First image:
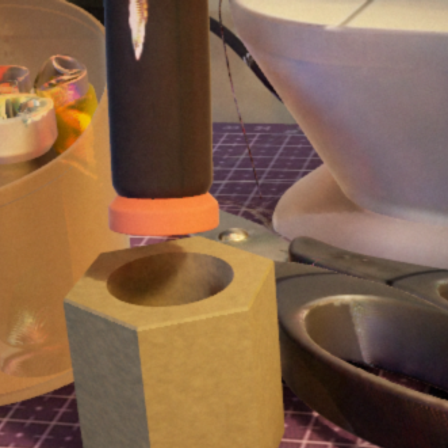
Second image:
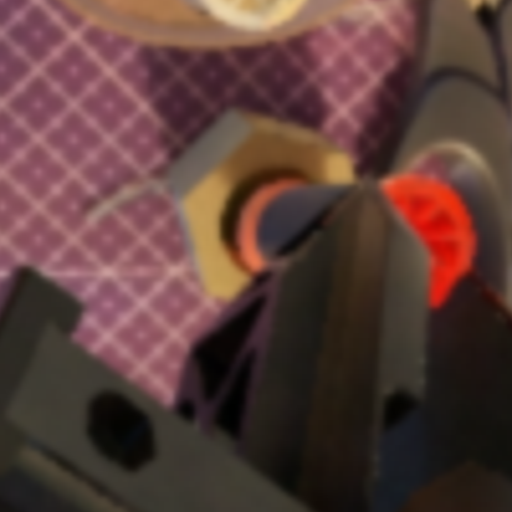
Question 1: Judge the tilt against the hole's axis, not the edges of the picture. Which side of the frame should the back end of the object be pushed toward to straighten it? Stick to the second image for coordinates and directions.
Left
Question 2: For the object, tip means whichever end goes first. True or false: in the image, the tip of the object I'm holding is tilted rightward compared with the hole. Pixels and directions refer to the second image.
False
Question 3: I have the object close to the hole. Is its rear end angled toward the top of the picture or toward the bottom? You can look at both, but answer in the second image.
Top
